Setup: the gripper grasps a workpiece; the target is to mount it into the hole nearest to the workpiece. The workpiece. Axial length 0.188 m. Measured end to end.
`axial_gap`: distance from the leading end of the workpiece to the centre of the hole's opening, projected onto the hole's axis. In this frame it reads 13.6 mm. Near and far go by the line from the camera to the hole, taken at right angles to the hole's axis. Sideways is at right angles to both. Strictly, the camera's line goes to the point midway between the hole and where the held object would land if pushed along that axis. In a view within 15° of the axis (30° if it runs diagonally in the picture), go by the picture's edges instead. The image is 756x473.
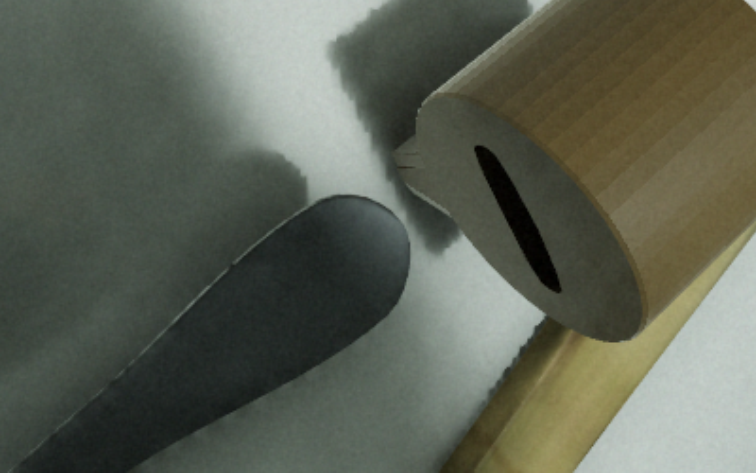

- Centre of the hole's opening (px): x=520, y=221
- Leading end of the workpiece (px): x=402, y=224
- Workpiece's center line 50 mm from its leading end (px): x=102, y=441
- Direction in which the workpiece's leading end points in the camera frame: [0.81, -0.55, 0.22]
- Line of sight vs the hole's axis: 67°
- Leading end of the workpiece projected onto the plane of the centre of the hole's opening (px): x=469, y=168
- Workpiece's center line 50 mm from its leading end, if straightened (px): x=115, y=464
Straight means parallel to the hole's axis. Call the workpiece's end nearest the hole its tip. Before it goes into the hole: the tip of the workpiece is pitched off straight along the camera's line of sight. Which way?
Toward the lens
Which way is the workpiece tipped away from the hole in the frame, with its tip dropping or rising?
dropping
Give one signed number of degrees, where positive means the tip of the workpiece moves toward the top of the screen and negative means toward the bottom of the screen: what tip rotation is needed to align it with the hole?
4
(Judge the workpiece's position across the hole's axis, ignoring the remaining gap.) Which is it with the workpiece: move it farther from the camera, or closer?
Move it closer to the camera, 1.1 mm.
